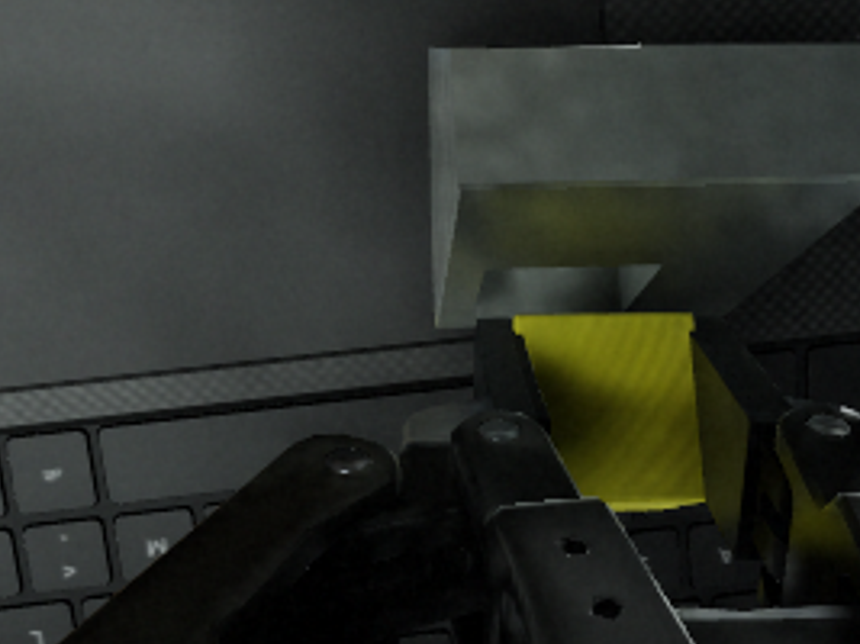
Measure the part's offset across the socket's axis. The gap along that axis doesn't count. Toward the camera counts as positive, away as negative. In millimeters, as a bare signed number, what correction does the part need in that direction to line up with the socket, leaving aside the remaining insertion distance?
-5
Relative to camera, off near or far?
Near
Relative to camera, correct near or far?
Far
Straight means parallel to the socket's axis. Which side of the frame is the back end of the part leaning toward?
Left
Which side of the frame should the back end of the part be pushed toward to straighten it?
Right
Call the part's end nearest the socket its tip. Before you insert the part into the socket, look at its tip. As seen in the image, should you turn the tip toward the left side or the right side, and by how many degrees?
The left side, 2 degrees
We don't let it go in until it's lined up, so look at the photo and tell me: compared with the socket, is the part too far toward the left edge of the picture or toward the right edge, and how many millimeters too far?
Toward the right edge, 4 mm
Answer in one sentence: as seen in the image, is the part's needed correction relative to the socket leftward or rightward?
Its needed correction is leftward.
